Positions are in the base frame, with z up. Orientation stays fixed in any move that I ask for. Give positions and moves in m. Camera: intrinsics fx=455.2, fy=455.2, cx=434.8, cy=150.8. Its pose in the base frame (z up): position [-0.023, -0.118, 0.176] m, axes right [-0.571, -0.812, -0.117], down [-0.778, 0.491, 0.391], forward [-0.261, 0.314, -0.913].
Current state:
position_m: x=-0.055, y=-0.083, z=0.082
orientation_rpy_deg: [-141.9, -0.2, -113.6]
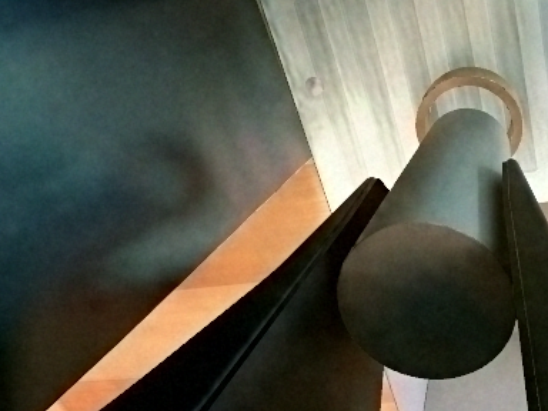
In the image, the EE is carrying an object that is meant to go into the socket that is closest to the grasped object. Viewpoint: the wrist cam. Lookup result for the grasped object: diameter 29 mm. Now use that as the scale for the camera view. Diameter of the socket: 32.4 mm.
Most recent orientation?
[-141.9, -0.2, -113.6]
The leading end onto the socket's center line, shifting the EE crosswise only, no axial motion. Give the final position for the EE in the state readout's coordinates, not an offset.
x=-0.054, y=-0.084, z=0.082
